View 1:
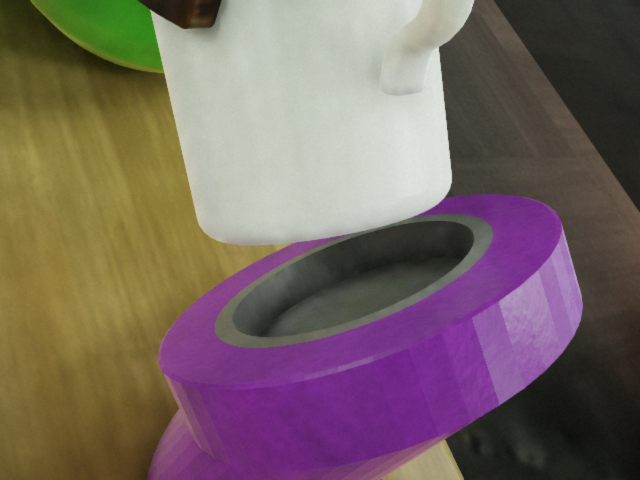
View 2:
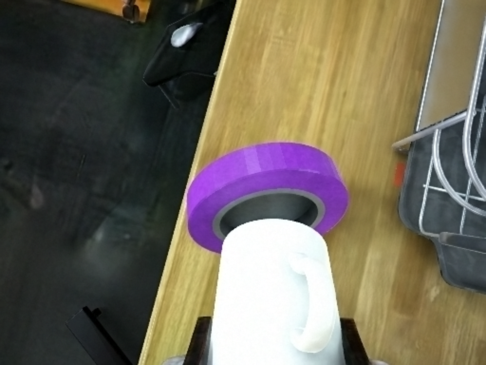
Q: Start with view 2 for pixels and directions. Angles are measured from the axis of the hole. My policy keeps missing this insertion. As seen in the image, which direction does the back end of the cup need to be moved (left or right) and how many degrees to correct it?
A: Right, 10 degrees
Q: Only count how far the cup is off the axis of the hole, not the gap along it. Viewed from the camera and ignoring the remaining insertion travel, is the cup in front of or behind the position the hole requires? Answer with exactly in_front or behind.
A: behind
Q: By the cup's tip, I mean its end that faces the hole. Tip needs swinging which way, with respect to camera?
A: Toward the camera.
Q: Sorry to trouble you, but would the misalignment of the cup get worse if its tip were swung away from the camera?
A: Yes
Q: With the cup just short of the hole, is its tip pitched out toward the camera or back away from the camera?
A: Back away from the camera
